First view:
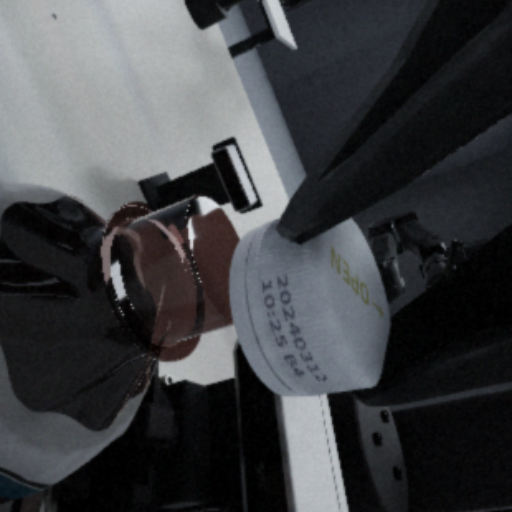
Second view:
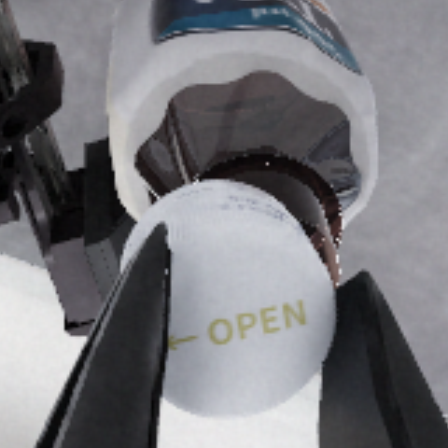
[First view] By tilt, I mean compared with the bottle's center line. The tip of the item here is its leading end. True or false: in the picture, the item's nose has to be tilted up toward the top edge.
False
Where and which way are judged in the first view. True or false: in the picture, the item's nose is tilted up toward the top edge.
True
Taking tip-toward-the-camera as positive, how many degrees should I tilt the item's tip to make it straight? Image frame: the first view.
12 degrees
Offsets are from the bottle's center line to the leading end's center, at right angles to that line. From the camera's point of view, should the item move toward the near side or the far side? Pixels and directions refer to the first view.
Toward the near side.
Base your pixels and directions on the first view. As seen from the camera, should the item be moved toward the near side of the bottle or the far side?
near
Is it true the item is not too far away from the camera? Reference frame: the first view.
No
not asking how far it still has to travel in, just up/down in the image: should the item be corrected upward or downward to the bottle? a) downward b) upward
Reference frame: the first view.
b
